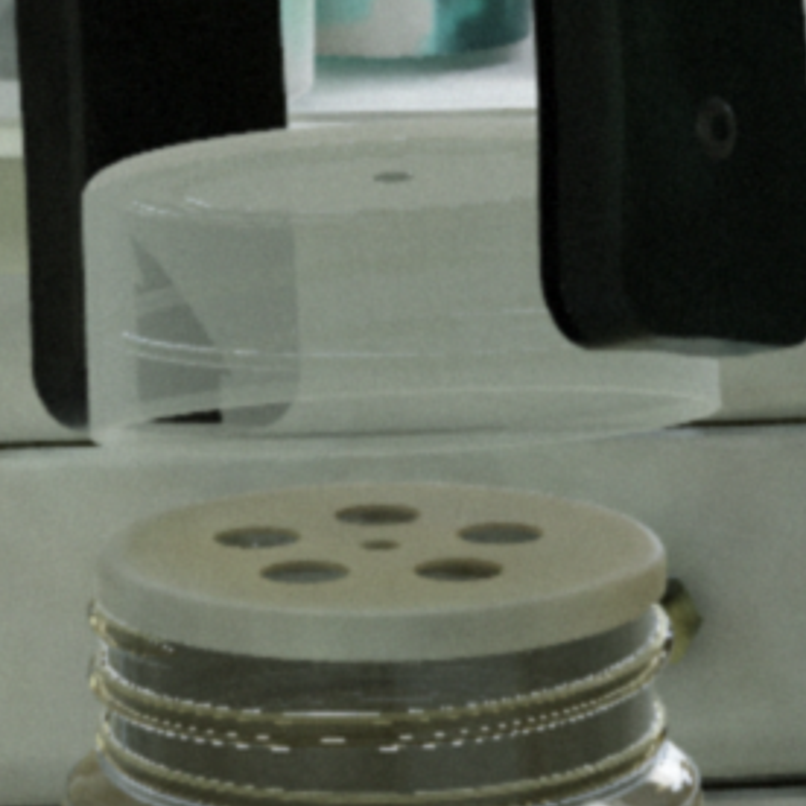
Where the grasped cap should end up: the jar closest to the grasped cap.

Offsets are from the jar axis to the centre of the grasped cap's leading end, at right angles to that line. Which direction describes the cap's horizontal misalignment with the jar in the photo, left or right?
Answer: Right
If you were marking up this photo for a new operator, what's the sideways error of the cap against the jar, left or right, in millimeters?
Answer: Right, 2 mm
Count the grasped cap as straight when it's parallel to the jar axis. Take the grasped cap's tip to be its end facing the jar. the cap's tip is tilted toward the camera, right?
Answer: yes
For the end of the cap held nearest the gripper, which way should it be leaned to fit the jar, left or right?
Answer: right
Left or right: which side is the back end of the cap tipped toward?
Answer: Left
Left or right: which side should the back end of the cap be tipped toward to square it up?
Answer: Right
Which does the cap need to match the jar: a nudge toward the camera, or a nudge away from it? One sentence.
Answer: It needs a nudge toward the camera.
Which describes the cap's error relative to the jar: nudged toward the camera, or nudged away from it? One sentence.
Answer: It's nudged away from the camera.
